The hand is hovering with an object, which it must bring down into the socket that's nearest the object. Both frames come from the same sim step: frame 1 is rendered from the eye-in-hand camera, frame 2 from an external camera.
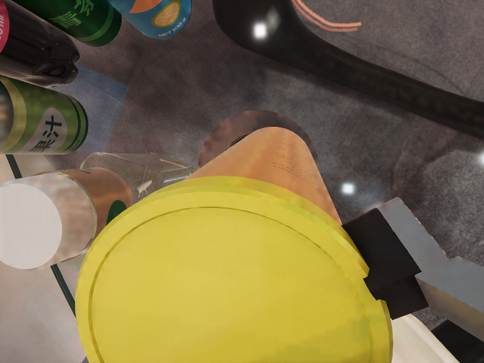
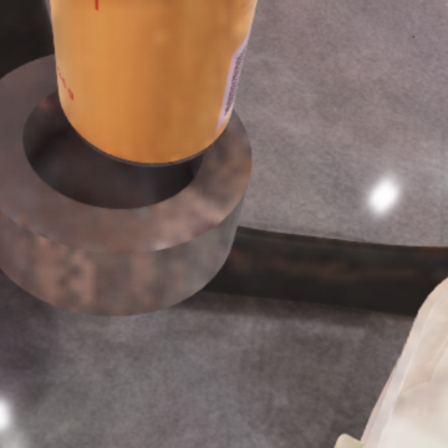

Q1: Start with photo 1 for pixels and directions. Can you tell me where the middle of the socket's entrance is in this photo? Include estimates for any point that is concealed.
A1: x=257, y=171
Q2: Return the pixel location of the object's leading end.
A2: x=272, y=166
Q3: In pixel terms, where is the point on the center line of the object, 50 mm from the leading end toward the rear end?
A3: x=268, y=180
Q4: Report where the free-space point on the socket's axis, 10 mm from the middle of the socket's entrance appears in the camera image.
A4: x=256, y=172
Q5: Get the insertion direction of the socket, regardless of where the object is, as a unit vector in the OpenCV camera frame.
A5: [0.09, -0.09, 0.99]
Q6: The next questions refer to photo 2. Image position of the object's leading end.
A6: x=147, y=94
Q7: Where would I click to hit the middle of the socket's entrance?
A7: x=115, y=140
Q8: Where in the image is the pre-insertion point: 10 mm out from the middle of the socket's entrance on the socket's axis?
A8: x=116, y=122
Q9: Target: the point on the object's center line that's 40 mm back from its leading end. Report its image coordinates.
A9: x=152, y=21
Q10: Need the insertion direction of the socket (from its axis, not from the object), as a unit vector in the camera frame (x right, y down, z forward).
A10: [-0.20, 0.55, 0.81]
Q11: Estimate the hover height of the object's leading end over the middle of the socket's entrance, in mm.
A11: 17.3 mm
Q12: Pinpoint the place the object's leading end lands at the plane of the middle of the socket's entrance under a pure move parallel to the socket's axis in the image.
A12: x=144, y=126
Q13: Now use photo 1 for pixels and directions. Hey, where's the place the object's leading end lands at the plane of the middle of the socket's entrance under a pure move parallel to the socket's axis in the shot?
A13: x=272, y=165
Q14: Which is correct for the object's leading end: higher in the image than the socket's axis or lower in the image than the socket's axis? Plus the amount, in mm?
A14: higher, 5.7 mm
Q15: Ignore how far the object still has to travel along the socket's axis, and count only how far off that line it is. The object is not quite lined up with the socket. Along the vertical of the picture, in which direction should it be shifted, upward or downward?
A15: Downward
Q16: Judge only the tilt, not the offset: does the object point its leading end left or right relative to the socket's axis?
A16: right
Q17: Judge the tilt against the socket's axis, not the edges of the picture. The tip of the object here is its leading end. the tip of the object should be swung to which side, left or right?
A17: left
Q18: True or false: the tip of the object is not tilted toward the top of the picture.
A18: False
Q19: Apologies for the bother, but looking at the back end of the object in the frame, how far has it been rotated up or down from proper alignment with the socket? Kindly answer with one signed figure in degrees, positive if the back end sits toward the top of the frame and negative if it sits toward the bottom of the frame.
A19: -9°
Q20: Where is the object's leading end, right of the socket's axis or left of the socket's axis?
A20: right
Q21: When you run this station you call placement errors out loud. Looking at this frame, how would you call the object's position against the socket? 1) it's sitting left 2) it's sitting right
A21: 2
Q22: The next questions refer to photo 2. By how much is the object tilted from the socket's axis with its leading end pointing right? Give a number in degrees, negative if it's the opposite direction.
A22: 1
